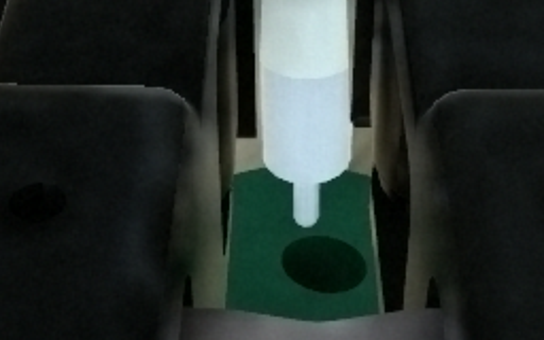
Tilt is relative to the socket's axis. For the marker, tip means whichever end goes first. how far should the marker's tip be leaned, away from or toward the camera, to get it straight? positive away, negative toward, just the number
-6°
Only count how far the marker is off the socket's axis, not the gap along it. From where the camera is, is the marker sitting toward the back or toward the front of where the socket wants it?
front
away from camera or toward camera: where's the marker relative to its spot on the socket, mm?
toward camera, 2.0 mm
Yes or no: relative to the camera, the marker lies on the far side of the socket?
No
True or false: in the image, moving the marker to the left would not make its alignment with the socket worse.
False
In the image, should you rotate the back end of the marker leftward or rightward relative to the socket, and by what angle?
Rightward, 7°
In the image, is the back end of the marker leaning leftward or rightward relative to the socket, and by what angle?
Leftward, 7°
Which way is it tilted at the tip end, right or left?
right
